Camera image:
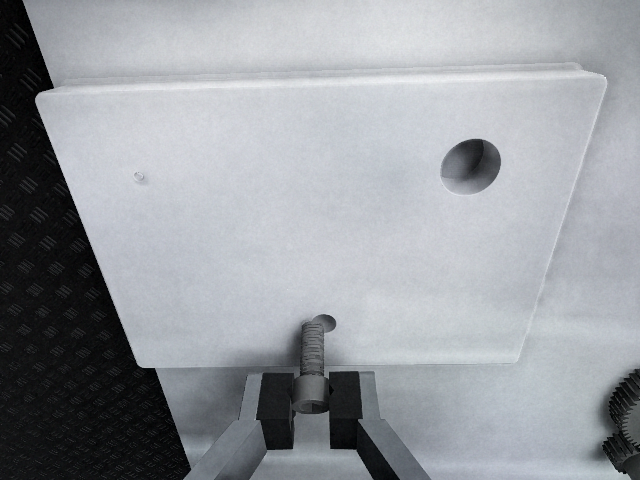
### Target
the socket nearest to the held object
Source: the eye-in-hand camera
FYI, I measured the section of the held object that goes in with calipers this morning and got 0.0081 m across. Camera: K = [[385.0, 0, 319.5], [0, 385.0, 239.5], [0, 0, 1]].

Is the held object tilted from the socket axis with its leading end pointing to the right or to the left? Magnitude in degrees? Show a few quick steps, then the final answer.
Leading end at (312, 327)
20 mm back along its center line: (311, 381)
If it were straight, that would be at (311, 371)
The difference has a component of 0.8 px to the right
At about 3.11 px/mm, that's 0.8 / 3.11 = 0.3 mm
Its rear end leans asin(0.3 / 20) = 1° that way, so its leading end points to the left
Answer: left, 1 deg

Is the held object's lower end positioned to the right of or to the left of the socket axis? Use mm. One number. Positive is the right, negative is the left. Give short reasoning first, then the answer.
Leading end at (312, 327), socket at (323, 324)
Gap along the axis ≈ 1.9 mm
Pushed straight in, it lands at (313, 323)
Its miss has a component of 10.6 px to the left
Scale that way ≈ 2.73 px/mm
Offset = 10.6 / 2.73 = 3.9 mm
Answer: -3.9

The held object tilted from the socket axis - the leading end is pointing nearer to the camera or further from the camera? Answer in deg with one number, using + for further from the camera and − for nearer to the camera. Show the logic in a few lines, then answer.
If it were straight, the held object would be seen about 43° from end-on
It's seen about 60° from end-on
Its rear end leans 60 - 43 = 17° further from the camera, so its leading end points nearer to the camera
Answer: -17

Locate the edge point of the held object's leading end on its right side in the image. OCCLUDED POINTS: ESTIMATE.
(324, 327)

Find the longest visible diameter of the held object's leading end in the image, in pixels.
23 px

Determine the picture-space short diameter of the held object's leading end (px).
12 px

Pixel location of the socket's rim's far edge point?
(323, 333)

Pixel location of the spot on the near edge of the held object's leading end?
(313, 321)

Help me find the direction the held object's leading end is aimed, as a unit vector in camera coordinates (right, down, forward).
[0.01, -0.73, 0.68]

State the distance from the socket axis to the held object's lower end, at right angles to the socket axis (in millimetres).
3.9 mm

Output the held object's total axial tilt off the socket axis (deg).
17 deg
